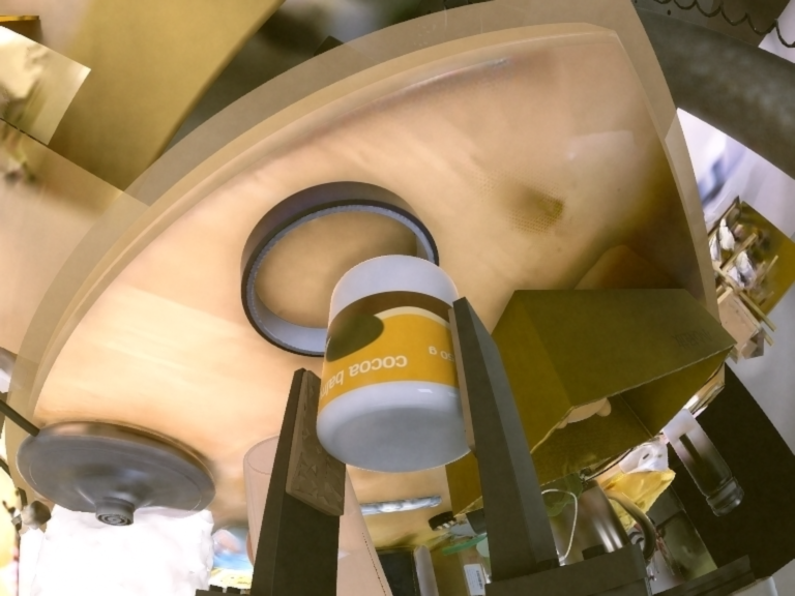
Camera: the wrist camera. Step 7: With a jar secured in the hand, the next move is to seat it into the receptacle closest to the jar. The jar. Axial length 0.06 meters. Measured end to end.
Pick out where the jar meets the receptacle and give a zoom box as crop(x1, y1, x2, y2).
crop(130, 0, 610, 480)
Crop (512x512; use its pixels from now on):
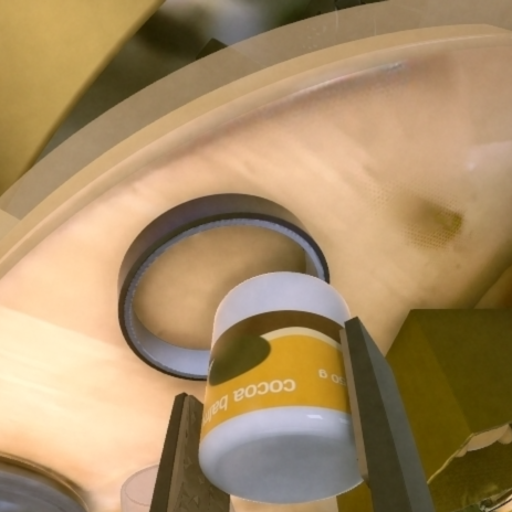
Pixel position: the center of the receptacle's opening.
x=228, y=310
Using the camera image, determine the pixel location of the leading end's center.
x=282, y=324
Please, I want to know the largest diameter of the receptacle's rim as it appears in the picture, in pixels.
192 px
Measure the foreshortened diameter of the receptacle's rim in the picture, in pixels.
144 px
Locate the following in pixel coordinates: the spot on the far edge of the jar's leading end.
x=295, y=367
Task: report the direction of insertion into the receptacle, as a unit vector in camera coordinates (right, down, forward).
[-0.31, -0.66, 0.69]
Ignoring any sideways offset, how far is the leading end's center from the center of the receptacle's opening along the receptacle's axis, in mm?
7.7 mm
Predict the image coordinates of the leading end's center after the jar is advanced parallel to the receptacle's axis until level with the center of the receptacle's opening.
x=276, y=311
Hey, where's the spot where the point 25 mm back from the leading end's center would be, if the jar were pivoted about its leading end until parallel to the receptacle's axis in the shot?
x=305, y=375
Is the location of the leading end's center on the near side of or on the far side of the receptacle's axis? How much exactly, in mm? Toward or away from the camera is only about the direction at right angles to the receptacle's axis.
far side, 9.5 mm
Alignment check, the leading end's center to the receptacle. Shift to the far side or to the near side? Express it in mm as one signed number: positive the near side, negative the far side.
9.5
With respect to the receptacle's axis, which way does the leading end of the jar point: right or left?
right
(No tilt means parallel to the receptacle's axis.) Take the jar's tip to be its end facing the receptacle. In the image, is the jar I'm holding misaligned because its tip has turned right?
Yes
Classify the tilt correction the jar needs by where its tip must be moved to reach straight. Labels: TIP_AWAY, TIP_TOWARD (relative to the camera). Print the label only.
TIP_TOWARD
